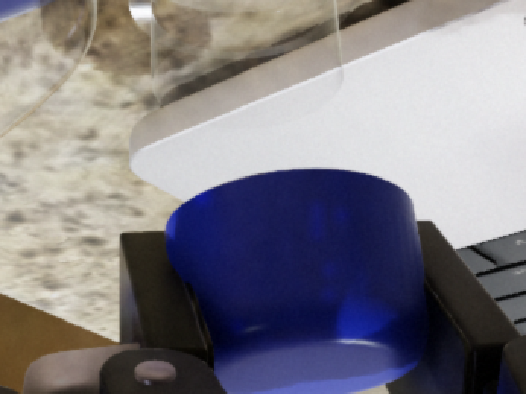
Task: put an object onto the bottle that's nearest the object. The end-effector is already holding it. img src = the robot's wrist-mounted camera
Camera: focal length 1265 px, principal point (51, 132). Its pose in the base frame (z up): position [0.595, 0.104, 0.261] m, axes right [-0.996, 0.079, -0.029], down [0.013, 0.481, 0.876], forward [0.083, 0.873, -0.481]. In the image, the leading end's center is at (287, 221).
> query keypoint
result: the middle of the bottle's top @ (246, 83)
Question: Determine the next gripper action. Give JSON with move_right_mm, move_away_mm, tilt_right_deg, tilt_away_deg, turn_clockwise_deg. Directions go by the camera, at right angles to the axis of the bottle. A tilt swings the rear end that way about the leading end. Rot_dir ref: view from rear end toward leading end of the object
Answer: {"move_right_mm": -4.2, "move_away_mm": -1.9, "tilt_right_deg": -3, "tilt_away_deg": -1, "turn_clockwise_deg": 0}
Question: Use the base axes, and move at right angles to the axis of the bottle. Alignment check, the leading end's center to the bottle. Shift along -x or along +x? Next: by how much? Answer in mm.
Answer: 4.3 mm +x
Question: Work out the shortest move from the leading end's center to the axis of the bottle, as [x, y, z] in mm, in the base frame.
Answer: [4.3, -1.5, 0.0]
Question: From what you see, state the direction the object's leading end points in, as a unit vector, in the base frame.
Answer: [0.06, -0.01, -1.00]
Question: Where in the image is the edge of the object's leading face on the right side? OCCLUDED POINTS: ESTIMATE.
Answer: (412, 209)
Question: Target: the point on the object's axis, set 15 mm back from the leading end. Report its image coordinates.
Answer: (301, 333)
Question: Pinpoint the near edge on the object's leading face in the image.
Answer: (285, 167)
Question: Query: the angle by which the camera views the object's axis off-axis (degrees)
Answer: 66.6
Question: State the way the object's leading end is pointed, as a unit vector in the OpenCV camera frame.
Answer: [-0.03, -0.88, 0.47]
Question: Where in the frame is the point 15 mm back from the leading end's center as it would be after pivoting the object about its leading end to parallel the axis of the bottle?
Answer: (294, 333)
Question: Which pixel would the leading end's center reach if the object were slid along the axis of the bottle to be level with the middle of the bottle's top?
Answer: (278, 88)
